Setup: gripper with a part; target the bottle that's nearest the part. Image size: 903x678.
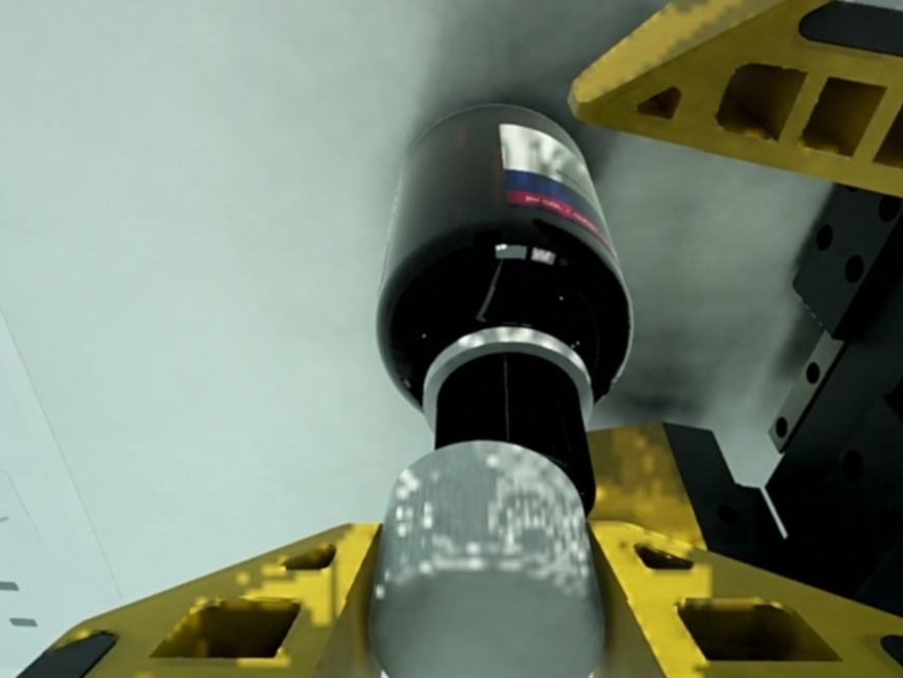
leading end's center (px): [483, 521]
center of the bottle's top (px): [513, 496]
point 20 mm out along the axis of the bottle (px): [523, 635]
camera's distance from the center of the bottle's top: 10.4 cm
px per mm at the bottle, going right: 7.1
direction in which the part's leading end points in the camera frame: [0.04, -0.41, 0.91]
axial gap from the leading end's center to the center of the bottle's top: 3.7 mm
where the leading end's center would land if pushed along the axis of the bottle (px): [482, 499]
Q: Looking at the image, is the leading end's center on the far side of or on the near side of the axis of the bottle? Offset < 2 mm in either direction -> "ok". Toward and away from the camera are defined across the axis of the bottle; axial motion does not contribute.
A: ok
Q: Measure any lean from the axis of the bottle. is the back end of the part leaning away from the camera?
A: no
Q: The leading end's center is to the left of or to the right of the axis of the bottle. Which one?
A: left
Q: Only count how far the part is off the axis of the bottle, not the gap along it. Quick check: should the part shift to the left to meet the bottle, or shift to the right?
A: It should shift to the right.
